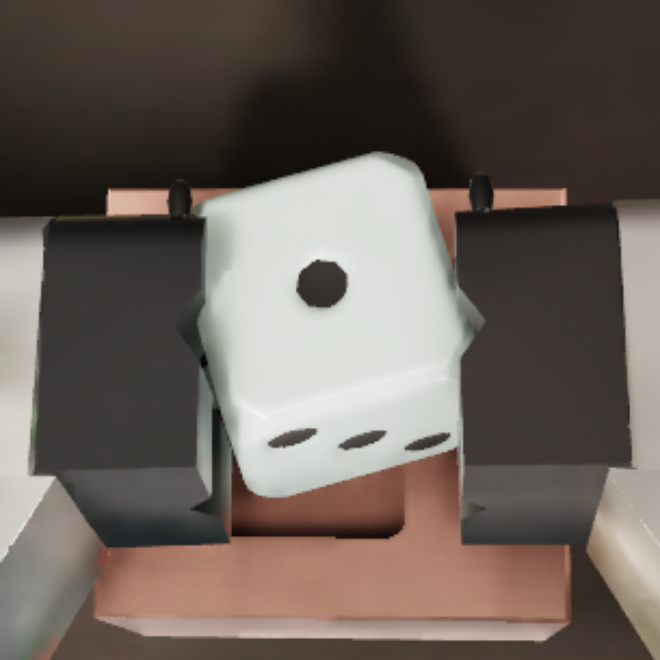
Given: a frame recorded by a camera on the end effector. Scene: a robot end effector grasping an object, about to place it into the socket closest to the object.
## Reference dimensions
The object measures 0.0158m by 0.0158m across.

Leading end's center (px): (336, 371)
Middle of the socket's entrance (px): (291, 423)
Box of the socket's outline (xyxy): [175, 312, 406, 538]
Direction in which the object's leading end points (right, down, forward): [0.07, 0.33, 0.94]
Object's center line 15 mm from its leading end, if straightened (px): (326, 324)
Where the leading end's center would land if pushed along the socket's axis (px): (342, 398)
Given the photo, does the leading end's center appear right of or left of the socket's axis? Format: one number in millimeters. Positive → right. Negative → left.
+3.7
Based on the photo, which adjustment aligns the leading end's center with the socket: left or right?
Left
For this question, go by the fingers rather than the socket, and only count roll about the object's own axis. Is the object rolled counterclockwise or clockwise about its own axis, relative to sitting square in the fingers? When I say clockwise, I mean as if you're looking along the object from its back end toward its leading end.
Counterclockwise
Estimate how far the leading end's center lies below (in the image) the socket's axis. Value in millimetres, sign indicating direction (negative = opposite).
-1.9
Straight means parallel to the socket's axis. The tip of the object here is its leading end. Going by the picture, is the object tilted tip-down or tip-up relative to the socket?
tip-down
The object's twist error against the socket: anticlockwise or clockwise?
The twist error is anticlockwise.
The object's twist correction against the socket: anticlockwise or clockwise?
The twist correction is clockwise.
